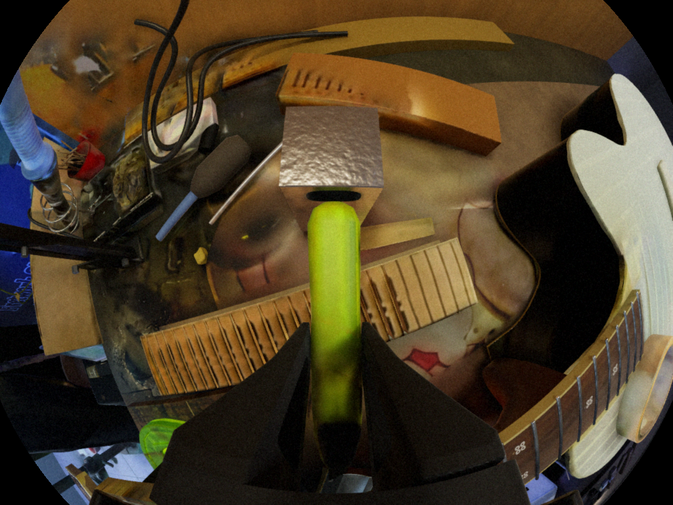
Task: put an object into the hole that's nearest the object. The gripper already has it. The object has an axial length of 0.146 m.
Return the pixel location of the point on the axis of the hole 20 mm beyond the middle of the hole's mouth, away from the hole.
[333, 239]

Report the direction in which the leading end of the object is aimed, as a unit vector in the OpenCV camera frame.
[-0.02, -0.99, 0.13]

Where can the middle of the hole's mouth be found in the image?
[333, 196]

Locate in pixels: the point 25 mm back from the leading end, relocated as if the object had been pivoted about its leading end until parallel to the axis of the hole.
[333, 257]

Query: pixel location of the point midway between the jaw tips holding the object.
[335, 332]

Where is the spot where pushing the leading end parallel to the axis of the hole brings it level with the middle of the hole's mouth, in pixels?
[333, 199]

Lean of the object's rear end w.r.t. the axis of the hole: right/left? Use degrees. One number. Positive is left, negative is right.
-0.7

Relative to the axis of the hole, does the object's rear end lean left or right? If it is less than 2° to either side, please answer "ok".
ok

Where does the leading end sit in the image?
[333, 204]

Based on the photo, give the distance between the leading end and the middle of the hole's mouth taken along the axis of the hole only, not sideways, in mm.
2

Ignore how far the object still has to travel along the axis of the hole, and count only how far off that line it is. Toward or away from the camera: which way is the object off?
Away from the camera
